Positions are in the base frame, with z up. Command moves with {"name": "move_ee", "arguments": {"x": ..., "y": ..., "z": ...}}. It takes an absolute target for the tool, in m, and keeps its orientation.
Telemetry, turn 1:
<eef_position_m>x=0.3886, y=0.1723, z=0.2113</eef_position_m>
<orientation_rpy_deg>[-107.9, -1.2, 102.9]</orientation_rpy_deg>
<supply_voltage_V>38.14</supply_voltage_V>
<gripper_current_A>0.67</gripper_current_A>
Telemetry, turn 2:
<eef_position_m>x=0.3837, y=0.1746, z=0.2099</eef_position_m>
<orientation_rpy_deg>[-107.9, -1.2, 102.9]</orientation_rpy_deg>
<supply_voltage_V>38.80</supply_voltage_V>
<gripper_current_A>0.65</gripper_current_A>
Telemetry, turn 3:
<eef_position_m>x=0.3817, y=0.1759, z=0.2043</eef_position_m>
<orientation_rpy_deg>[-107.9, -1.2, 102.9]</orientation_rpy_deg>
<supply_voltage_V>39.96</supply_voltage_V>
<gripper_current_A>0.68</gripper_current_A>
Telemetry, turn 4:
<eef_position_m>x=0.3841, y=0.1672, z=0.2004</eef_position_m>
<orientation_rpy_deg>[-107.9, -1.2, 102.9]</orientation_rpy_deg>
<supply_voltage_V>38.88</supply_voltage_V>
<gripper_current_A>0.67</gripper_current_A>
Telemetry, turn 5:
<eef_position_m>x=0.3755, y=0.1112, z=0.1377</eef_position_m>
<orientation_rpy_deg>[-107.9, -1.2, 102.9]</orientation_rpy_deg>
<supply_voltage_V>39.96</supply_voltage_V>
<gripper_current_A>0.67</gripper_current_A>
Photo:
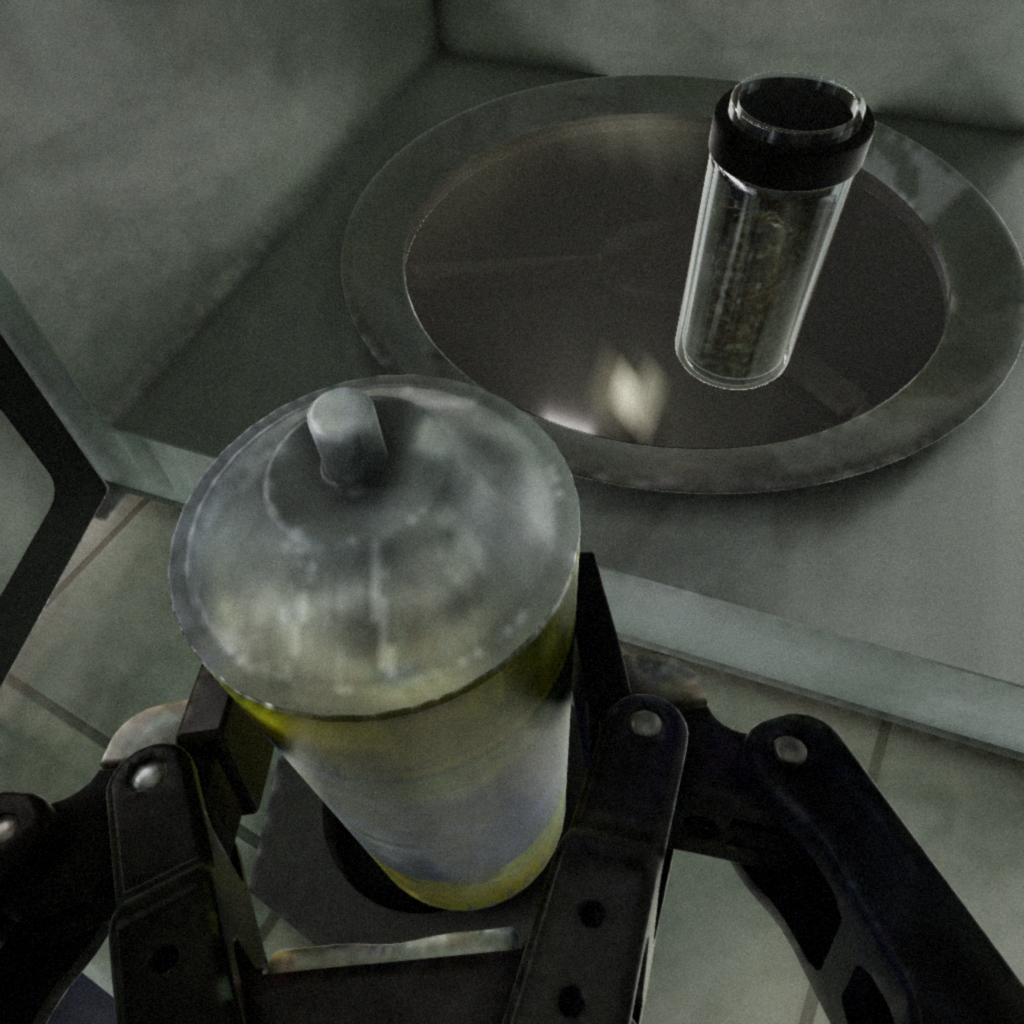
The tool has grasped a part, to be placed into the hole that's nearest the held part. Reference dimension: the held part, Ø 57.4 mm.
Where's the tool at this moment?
x=0.3755, y=0.1112, z=0.1377
